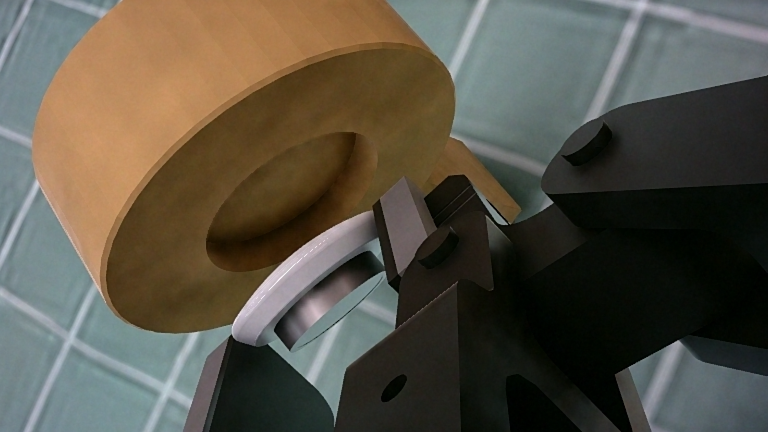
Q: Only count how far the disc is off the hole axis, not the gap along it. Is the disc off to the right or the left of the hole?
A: It's off to the left.
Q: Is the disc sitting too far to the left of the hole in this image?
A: Yes
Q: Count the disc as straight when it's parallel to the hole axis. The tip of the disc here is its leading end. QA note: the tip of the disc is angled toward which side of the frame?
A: Left
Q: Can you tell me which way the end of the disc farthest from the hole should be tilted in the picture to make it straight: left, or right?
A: Left
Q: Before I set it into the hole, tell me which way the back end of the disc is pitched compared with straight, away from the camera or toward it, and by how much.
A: Away from the camera by 14°
